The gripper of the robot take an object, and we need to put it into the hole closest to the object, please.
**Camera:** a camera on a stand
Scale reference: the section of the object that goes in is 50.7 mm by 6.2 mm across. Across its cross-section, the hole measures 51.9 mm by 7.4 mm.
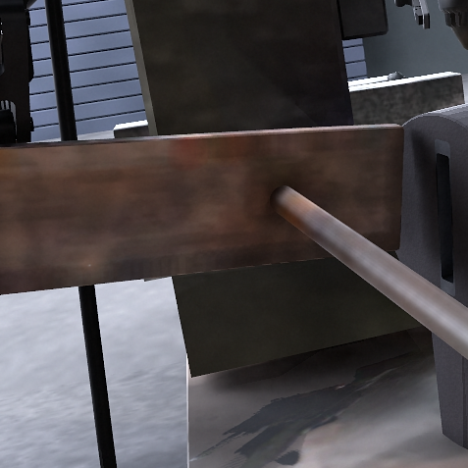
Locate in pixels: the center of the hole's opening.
(445, 219)
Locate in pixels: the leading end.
(399, 187)
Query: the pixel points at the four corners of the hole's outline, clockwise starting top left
(436, 152), (448, 156), (453, 283), (441, 278)
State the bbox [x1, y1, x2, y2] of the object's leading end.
[393, 123, 406, 250]
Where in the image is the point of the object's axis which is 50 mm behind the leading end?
(280, 197)
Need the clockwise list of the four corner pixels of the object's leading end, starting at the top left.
(398, 123), (406, 126), (400, 250), (393, 246)
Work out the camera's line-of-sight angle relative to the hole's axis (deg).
53°
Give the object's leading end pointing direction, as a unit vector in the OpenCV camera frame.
[0.90, -0.08, 0.43]
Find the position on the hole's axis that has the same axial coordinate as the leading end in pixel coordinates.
(433, 222)
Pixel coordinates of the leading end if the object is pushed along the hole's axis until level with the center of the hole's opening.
(411, 184)
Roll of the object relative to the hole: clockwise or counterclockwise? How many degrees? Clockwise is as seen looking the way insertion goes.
0°
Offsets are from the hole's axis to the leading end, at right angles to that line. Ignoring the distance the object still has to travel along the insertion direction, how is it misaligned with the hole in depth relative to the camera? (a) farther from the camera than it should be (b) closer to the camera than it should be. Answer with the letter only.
a
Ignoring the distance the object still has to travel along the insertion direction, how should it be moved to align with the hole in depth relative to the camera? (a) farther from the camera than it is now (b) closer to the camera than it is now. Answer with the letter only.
b
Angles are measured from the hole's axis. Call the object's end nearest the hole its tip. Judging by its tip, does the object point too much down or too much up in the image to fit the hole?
down
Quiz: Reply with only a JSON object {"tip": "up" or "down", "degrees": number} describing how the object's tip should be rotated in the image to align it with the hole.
{"tip": "up", "degrees": 10}
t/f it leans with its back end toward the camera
false
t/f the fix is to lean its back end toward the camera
true
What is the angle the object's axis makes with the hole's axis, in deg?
12°
